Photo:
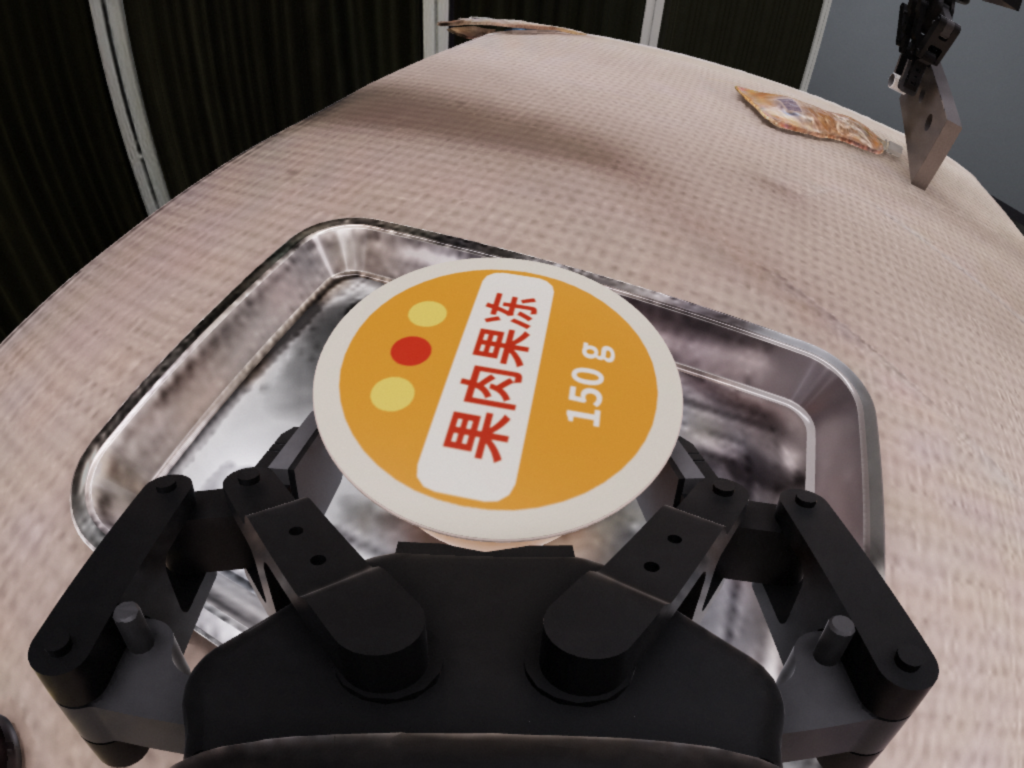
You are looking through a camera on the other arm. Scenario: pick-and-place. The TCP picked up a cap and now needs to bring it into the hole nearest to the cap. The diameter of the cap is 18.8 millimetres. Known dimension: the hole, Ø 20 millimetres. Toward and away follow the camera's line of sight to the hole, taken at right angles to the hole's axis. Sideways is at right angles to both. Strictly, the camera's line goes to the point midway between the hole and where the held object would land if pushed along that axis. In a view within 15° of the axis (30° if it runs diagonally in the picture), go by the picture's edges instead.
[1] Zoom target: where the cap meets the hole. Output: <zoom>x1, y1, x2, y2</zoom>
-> <zoom>860, 20, 960, 120</zoom>
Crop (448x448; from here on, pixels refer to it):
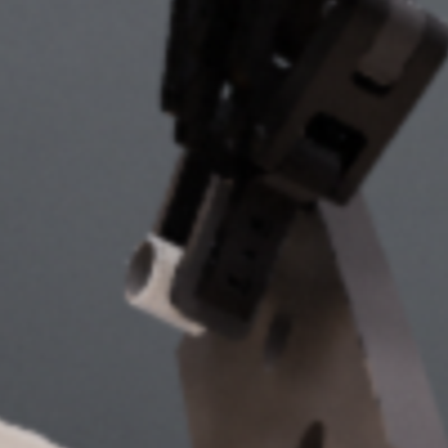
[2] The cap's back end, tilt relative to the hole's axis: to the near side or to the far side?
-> near side
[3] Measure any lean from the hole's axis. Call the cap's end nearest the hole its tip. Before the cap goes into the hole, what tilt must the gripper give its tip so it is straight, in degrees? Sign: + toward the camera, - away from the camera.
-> +9°
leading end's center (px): [209, 303]
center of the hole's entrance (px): [277, 335]
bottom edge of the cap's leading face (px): [197, 336]
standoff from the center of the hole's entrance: 20 mm
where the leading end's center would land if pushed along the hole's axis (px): [277, 337]
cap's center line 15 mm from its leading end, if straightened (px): [156, 278]
